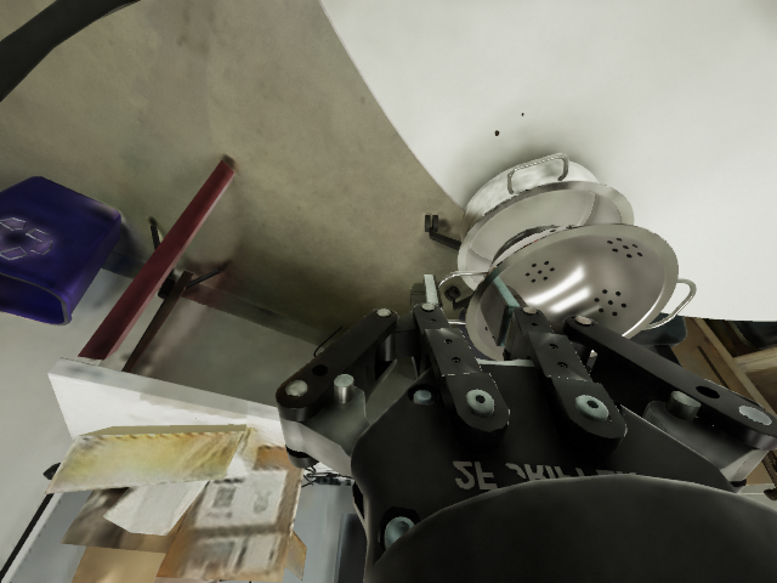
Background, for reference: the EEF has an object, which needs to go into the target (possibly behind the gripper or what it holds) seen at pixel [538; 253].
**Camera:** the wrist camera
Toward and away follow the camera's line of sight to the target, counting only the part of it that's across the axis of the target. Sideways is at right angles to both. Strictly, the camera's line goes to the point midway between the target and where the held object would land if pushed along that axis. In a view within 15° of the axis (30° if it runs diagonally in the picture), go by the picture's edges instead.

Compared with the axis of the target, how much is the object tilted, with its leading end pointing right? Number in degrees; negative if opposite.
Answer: -7
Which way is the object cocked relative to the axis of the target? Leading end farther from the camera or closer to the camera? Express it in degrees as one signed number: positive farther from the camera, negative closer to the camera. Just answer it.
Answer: 8
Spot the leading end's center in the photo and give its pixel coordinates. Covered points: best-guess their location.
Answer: (535, 265)
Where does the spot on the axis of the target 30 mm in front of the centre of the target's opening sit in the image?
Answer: (553, 290)
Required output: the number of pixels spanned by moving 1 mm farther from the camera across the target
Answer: 1.0
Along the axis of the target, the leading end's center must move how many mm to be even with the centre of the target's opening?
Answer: 7.6 mm
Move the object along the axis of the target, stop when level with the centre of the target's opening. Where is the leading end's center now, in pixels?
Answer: (532, 256)
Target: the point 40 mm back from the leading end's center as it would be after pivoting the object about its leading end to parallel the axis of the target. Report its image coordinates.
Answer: (556, 319)
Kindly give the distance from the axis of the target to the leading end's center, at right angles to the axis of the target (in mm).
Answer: 4.0 mm
